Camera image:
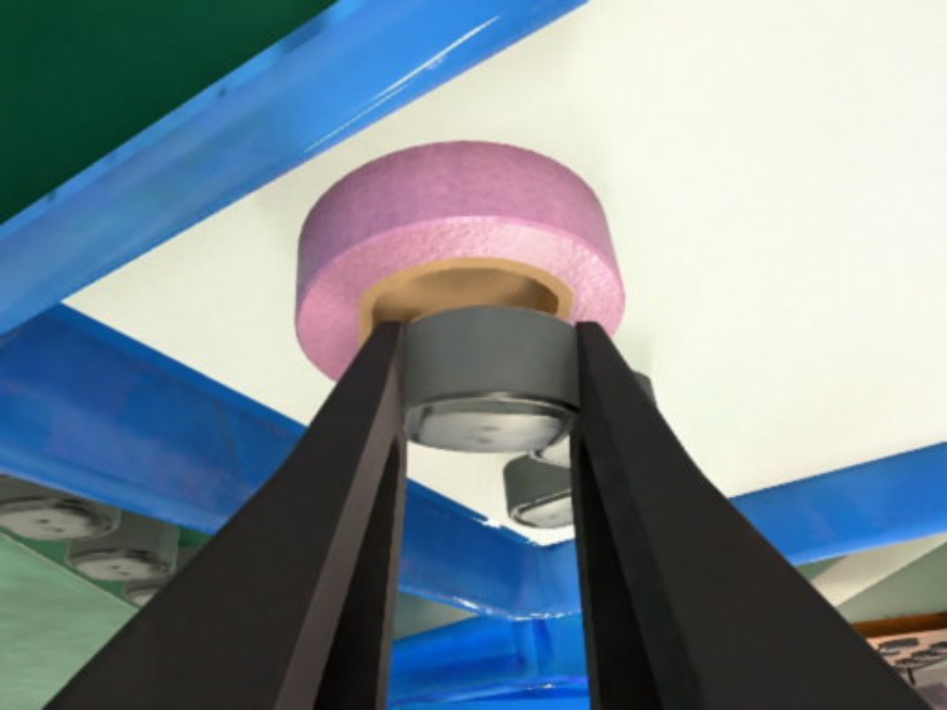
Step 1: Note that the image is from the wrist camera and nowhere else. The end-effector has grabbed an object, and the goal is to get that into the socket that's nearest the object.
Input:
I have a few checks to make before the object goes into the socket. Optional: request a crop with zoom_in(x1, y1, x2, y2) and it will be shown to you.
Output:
zoom_in(240, 90, 700, 550)
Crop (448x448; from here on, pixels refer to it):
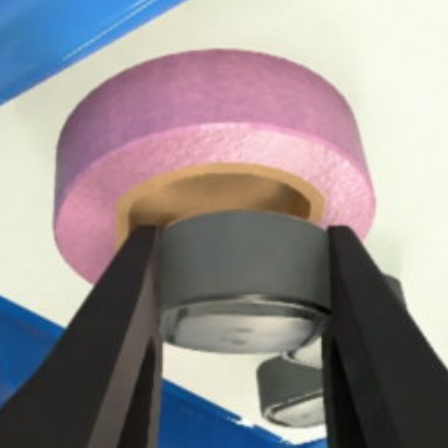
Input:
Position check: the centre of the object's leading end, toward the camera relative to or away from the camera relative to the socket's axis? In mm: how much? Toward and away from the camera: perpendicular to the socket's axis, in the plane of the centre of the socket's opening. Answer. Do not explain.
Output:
2.2 mm toward
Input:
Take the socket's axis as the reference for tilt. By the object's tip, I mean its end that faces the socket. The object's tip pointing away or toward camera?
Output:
toward
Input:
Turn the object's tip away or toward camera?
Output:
away
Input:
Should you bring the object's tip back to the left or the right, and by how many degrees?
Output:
The left, 6°
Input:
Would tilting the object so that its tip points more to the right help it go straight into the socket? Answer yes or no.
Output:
no
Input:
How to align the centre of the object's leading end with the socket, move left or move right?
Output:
Left
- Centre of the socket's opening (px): (216, 235)
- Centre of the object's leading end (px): (242, 246)
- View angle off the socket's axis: 56°
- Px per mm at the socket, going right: 6.5
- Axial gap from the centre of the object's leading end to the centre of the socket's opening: 3.8 mm
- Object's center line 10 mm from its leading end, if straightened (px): (249, 305)
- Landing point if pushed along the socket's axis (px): (239, 225)
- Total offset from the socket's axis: 4.3 mm
